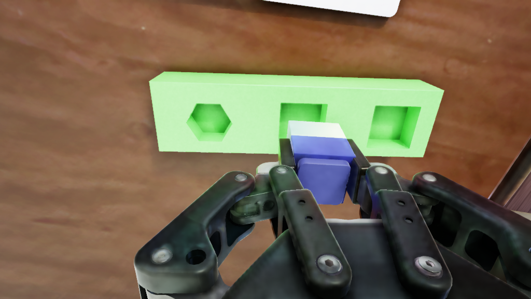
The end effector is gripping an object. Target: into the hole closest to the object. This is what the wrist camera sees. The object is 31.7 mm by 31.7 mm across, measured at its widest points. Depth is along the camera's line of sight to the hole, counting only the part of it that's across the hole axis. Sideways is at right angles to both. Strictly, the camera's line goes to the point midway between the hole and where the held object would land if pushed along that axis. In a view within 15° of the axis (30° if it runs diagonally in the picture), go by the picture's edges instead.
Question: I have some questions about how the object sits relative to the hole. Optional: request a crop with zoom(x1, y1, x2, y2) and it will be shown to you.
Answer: zoom(240, 20, 400, 180)
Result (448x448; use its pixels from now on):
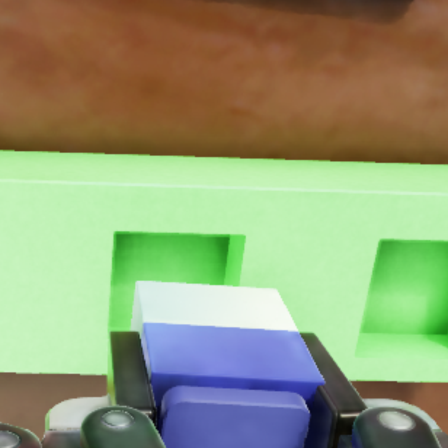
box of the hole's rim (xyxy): [106, 230, 246, 354]
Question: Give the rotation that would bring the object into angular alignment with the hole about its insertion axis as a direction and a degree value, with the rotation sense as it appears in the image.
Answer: anticlockwise 2 deg
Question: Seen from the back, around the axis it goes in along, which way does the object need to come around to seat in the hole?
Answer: Counterclockwise
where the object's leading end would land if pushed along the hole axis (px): [176, 294]
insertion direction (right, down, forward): [-0.02, -0.44, 0.90]
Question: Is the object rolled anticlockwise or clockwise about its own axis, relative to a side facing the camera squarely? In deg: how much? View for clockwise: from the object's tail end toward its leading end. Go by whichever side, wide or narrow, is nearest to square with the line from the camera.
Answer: clockwise, 22°
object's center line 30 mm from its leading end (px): [216, 419]
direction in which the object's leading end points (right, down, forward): [0.00, -0.51, 0.86]
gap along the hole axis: 33 mm
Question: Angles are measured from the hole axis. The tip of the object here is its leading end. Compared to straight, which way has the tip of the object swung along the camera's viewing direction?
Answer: Toward the camera
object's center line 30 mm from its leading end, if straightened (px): [220, 409]
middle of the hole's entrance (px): [174, 295]
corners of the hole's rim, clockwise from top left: [113, 230], [246, 234], [229, 354], [106, 351]
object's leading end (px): [196, 345]
